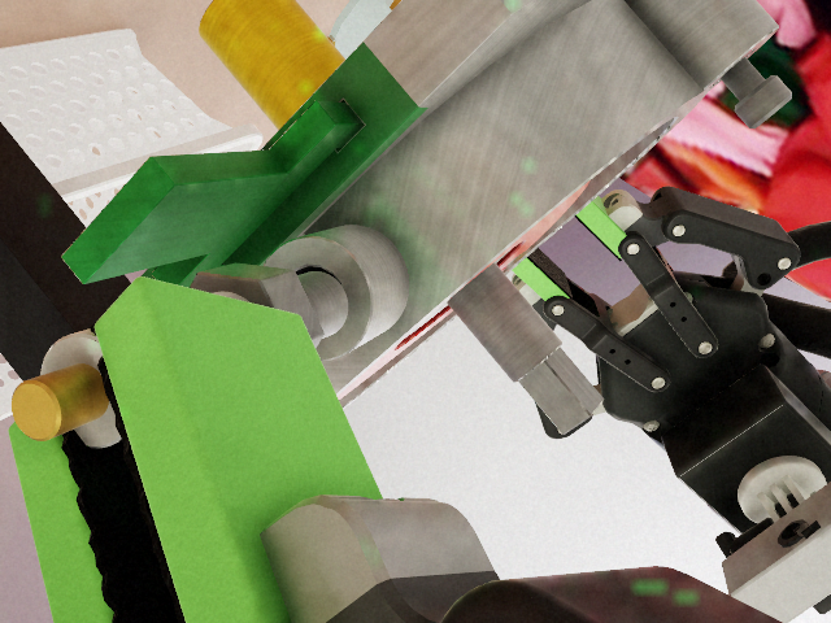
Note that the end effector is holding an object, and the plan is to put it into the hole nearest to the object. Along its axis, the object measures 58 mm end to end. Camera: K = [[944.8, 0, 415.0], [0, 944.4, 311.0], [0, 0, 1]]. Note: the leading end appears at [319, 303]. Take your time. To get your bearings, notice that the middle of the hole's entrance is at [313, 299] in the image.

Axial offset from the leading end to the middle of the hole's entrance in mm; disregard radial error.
5.4 mm

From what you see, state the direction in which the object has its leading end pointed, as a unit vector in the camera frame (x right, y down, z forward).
[0.37, -0.18, 0.91]

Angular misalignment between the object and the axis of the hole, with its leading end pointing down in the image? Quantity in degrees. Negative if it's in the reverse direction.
-0.1

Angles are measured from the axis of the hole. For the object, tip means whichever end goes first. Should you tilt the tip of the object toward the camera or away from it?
away

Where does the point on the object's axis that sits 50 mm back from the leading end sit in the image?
[91, 389]

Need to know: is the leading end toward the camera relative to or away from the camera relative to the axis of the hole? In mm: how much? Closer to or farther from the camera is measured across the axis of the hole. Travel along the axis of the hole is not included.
toward, 3.5 mm

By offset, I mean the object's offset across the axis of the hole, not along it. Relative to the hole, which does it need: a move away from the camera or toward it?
away

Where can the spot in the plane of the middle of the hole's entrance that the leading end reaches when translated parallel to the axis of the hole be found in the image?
[334, 298]

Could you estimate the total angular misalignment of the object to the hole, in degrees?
2.6°
